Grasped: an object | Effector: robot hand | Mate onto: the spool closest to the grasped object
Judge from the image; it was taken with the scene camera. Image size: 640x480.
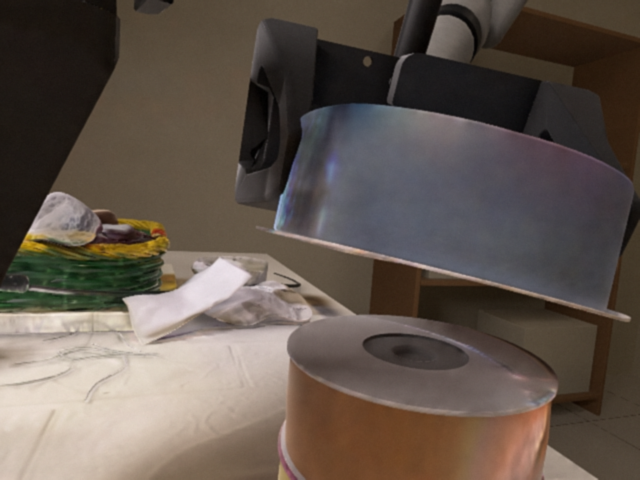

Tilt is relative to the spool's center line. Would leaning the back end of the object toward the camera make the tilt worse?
No
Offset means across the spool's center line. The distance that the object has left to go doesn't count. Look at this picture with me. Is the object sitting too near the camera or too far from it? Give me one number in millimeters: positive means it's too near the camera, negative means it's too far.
+3.8 mm
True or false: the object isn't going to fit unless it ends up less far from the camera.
False
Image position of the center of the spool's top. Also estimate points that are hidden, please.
(414, 349)
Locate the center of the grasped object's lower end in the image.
(419, 271)
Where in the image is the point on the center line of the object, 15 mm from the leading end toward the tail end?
(432, 214)
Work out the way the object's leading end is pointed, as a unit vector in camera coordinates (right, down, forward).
[-0.22, 0.97, 0.00]
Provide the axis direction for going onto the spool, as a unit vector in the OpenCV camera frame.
[-0.07, 0.99, 0.09]
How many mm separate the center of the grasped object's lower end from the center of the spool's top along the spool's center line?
21.8 mm
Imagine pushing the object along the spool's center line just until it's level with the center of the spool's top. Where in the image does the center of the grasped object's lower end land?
(412, 353)
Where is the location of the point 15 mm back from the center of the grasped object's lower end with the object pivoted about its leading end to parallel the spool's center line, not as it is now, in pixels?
(425, 213)
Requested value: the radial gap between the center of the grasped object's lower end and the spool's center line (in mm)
3.8
